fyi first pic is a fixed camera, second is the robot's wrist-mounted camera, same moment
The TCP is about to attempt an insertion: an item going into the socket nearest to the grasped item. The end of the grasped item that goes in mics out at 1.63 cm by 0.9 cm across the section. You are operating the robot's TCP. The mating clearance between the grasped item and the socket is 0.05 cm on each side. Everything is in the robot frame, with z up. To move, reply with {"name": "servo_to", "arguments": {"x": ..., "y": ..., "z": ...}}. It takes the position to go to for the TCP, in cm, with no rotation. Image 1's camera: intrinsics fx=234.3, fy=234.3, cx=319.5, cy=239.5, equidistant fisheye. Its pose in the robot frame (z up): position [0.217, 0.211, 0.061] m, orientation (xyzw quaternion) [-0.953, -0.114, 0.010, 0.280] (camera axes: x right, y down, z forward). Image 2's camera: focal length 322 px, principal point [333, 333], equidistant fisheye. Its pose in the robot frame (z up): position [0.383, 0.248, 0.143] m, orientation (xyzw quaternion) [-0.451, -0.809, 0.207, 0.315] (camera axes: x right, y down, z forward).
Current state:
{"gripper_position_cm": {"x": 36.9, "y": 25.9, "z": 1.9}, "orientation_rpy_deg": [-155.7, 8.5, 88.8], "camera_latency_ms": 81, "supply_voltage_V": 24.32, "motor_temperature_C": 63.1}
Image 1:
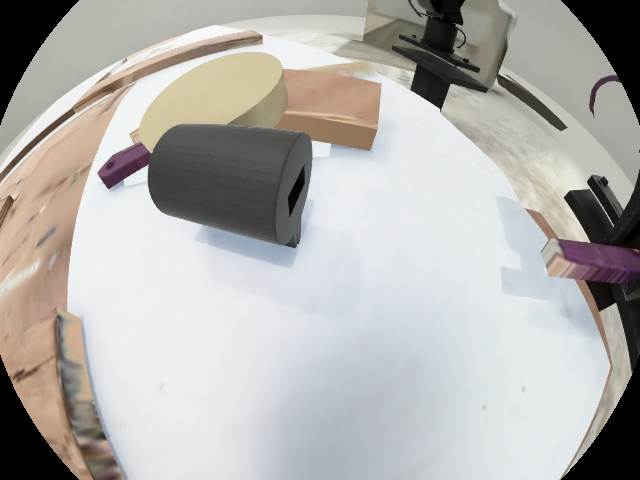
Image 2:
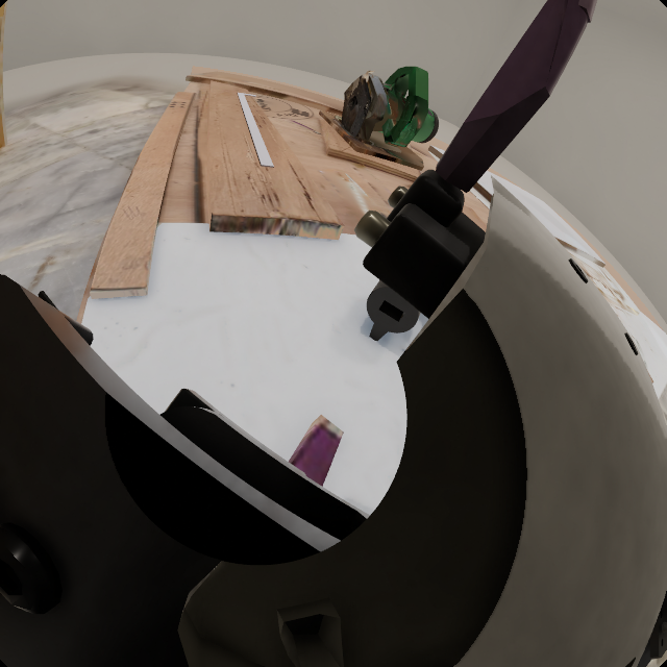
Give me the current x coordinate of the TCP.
36.9 cm

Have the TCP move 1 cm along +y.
{"name": "servo_to", "arguments": {"x": 36.9, "y": 26.9, "z": 1.9}}

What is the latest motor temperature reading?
63.1 C
